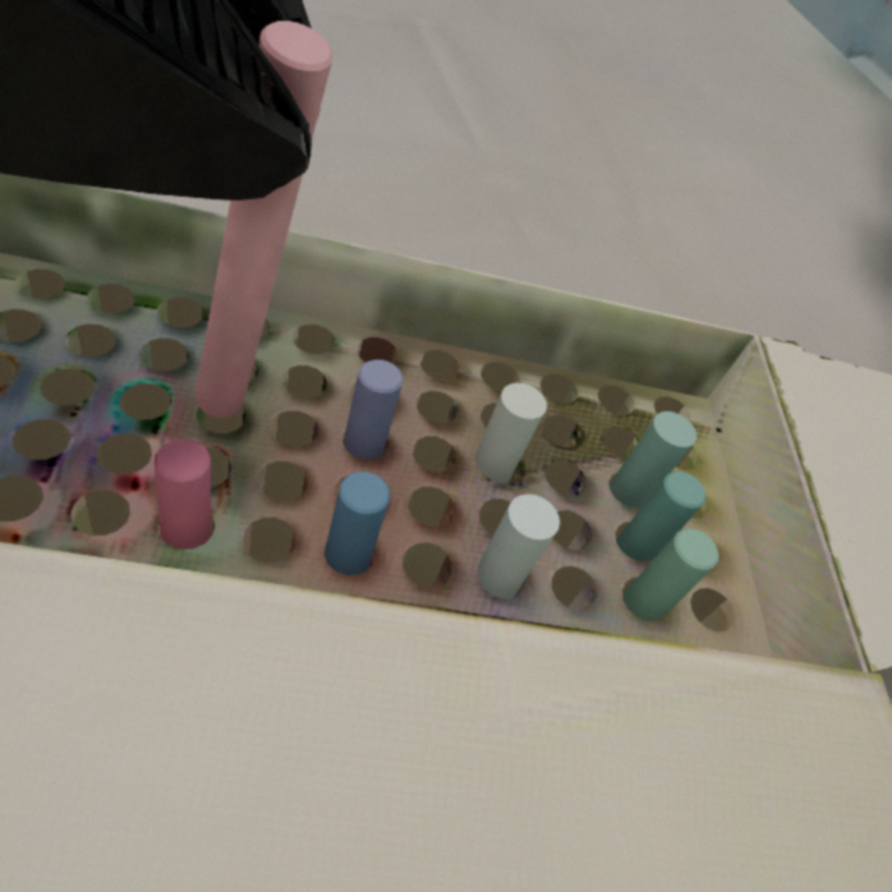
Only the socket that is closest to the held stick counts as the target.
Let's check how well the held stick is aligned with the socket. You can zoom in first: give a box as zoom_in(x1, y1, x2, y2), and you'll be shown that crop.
zoom_in(90, 210, 340, 460)
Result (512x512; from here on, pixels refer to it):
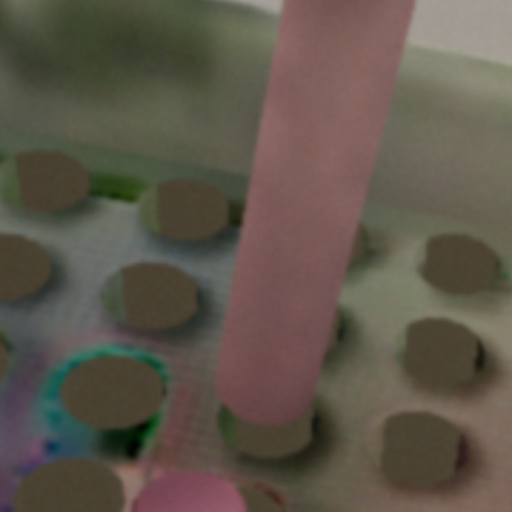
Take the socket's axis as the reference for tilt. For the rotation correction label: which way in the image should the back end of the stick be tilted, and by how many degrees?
Left, 6°
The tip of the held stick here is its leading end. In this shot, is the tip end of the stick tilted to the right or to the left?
It's tilted to the left.
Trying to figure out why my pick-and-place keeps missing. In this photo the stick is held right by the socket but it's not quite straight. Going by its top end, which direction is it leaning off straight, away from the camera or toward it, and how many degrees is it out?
Toward the camera, 8°
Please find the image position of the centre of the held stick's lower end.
(265, 383)
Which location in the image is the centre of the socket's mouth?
(268, 420)
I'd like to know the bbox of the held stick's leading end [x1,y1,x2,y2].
[214, 343, 314, 425]
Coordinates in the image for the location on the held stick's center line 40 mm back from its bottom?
(335, 65)
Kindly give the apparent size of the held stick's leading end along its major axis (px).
101 px
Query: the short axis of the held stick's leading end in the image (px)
80 px
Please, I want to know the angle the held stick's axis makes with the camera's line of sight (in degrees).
34°
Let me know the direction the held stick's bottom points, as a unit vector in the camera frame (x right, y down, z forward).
[-0.36, 0.49, 0.79]
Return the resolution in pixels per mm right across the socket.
11.5
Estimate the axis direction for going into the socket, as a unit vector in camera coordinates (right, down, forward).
[-0.24, 0.61, 0.75]
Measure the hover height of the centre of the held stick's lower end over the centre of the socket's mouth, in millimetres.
4.8 mm
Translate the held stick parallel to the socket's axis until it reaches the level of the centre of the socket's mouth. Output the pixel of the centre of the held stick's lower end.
(264, 418)
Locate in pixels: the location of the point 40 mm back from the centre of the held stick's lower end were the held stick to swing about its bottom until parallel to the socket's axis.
(271, 1)
